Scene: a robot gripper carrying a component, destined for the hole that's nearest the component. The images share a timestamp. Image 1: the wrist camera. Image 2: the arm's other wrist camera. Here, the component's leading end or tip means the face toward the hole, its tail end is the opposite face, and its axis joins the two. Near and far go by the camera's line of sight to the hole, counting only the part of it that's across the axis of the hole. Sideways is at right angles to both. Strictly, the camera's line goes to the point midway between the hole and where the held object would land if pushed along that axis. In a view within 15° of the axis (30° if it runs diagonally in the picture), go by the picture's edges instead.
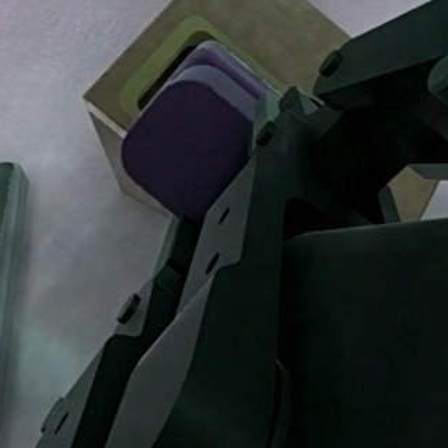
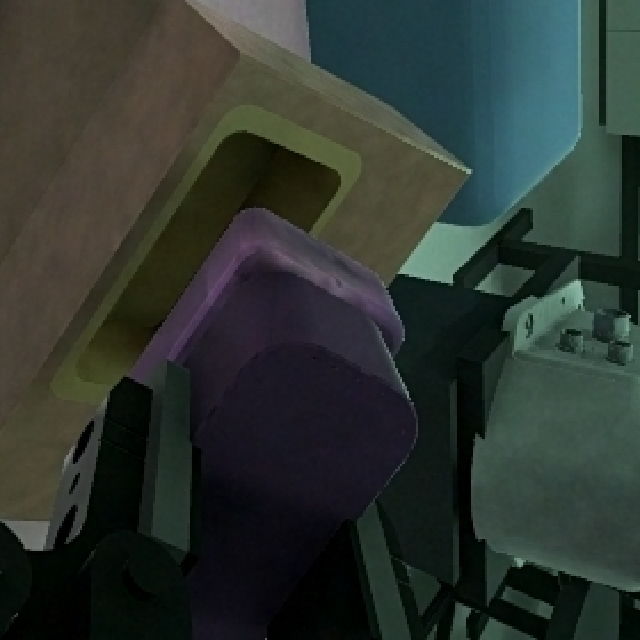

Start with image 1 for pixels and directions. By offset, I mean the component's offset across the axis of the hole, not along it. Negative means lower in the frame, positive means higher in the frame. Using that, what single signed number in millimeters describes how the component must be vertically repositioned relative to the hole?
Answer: +8 mm

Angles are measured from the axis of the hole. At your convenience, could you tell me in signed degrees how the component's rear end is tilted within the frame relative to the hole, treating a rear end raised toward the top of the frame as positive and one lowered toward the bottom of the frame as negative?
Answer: -21°

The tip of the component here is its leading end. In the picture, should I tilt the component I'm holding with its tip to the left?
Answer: Yes

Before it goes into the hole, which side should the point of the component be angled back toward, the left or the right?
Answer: It should be angled back toward the left.
